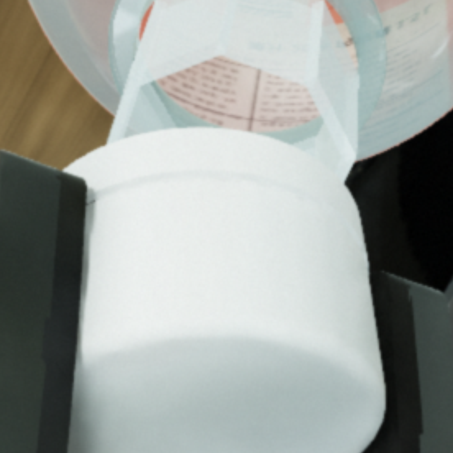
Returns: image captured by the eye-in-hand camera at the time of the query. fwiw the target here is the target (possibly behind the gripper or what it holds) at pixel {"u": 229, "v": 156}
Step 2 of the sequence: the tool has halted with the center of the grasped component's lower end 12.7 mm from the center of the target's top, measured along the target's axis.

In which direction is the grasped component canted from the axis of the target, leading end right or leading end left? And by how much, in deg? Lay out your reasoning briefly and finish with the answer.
Leading end at (196, 244)
20 mm back along its center line: (203, 429)
If it were straight, that would be at (165, 398)
The difference has a component of 44.0 px right
At about 12.4 px/mm, that's 44.0 / 12.4 = 3.5 mm
Its rear end leans asin(3.5 / 20) = 10° that way, so its leading end points left
So: left, 10 degrees
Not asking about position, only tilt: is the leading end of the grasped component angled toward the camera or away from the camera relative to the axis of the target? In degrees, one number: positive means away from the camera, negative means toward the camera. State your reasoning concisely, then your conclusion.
Leading end at (196, 244)
20 mm back along its center line: (203, 429)
If it were straight, that would be at (165, 398)
The difference has a component of 29.5 px away from the camera
At about 8.45 px/mm, that's 29.5 / 8.45 = 3.5 mm
Its rear end leans asin(3.5 / 20) = 10° that way, so its leading end points toward the camera
So: -10
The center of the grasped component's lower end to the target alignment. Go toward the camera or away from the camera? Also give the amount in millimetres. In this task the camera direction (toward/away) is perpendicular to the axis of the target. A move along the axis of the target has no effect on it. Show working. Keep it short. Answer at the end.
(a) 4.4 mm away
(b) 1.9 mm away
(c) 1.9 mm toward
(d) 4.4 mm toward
Leading end at (196, 244), target at (229, 156)
Gap along the axis ≈ 12.7 mm
Pushed straight on, it lands at (212, 168)
Its miss has a component of 15.2 px away from the camera
Scale that way ≈ 8.08 px/mm
Offset = 15.2 / 8.08 = 1.9 mm
So: c
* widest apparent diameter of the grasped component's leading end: 335 px
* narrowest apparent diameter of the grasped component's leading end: 216 px
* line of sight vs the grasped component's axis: 50 degrees
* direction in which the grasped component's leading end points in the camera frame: [-0.10, -0.77, 0.63]
